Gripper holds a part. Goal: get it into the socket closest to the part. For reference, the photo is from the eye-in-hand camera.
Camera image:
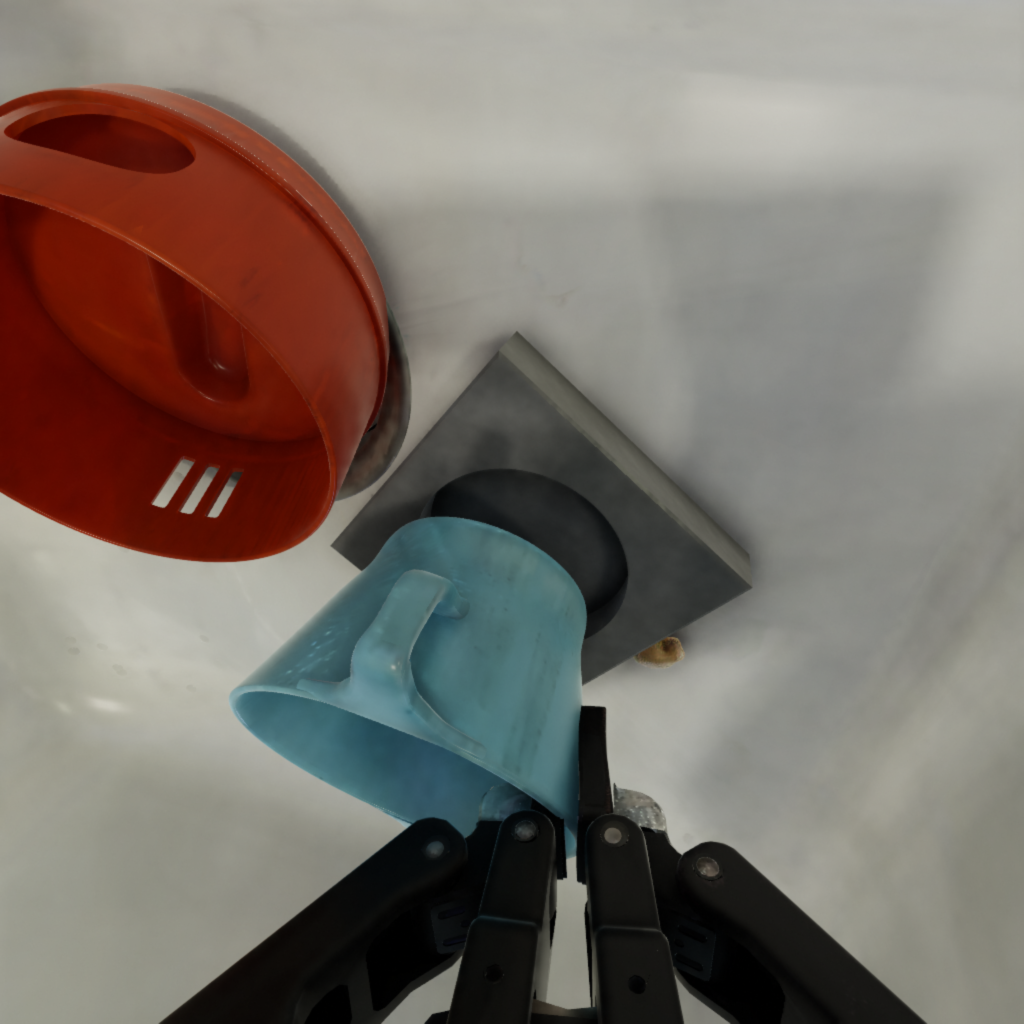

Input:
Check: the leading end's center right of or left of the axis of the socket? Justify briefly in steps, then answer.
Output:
Leading end at (487, 582), socket at (517, 566)
Gap along the axis ≈ 9.1 mm
Pushed straight in, it lands at (495, 565)
Its miss has a component of 20.8 px left
Scale that way ≈ 2.97 px/mm
Offset = 20.8 / 2.97 = 7.0 mm
=> Left
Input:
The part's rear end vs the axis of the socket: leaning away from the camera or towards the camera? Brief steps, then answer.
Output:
If it were straight, the part would be seen about 43° from end-on
It's seen about 60° from end-on
Its rear end leans 60 - 43 = 17° away from the camera, so its leading end points towards the camera
=> Away
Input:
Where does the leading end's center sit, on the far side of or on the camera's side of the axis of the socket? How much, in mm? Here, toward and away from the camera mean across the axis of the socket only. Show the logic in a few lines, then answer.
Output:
Leading end at (487, 582), socket at (517, 566)
Gap along the axis ≈ 9.1 mm
Pushed straight in, it lands at (495, 565)
Its miss has a component of 8.8 px away from the camera
Scale that way ≈ 2.26 px/mm
Offset = 8.8 / 2.26 = 3.9 mm
=> 3.9 mm to the far side
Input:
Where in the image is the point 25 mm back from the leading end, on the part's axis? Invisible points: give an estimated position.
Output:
(458, 648)
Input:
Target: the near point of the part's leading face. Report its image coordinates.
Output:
(510, 528)
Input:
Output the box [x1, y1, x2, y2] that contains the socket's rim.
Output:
[416, 468, 627, 647]
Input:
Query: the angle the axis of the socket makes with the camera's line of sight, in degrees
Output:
40
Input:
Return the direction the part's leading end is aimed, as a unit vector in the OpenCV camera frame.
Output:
[0.32, -0.73, 0.60]
